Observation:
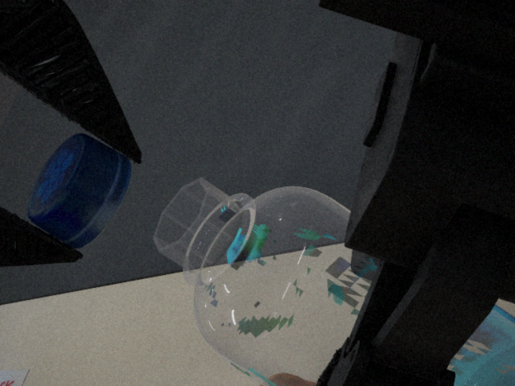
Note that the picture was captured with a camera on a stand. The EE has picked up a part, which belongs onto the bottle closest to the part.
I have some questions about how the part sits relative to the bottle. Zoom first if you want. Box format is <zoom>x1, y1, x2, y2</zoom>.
<zoom>10, 90, 280, 360</zoom>
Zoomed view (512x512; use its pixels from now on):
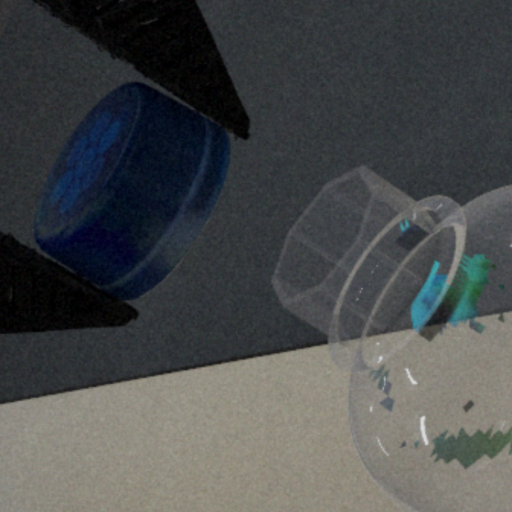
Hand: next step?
Tilt the part's tail end 2° toward the top of the picture, pivoting on its leading end. Move the part 10.2 mm toward the top of the picture and 8.4 mm to the near side. Then guide it straight on.
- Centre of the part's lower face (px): (172, 213)
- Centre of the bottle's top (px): (323, 235)
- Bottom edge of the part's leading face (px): (120, 299)
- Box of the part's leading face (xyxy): [114, 127, 232, 302]
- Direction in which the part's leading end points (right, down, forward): [0.77, 0.49, 0.42]
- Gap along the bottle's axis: 19.8 mm
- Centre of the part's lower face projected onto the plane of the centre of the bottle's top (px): (270, 277)
